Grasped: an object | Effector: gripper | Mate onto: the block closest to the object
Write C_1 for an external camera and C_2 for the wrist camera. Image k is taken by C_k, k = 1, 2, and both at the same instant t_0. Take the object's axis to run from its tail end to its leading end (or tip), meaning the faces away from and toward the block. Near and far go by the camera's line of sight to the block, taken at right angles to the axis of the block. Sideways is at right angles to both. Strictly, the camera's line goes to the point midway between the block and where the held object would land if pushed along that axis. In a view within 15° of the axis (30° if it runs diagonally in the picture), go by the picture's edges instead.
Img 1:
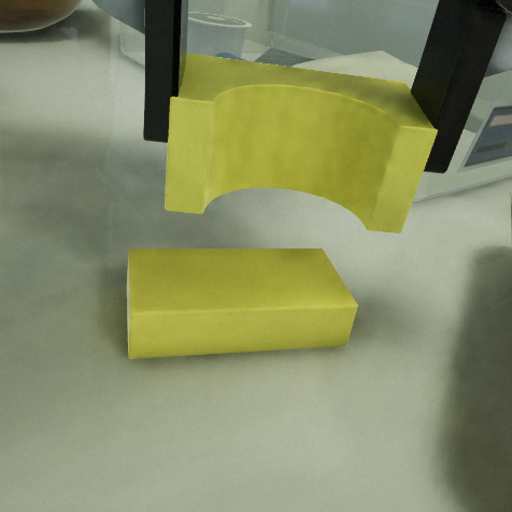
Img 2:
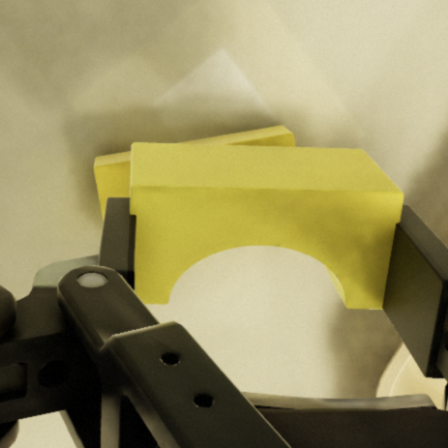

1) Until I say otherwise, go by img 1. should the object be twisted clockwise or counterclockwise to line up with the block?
counterclockwise
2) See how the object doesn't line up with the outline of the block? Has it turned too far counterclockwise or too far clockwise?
clockwise
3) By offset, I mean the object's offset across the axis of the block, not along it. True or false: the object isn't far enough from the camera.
False
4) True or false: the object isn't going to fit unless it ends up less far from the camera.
True
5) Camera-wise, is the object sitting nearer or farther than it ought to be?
farther
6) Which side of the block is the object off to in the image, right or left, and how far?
Right, 7.2 mm
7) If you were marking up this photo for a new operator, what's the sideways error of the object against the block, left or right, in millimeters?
Right, 7.2 mm
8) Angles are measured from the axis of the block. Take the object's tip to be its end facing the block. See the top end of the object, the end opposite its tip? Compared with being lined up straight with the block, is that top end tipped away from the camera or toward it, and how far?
Toward the camera, 8 degrees.
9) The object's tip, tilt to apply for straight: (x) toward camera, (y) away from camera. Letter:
x
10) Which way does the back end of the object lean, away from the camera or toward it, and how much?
Toward the camera, 8 degrees.
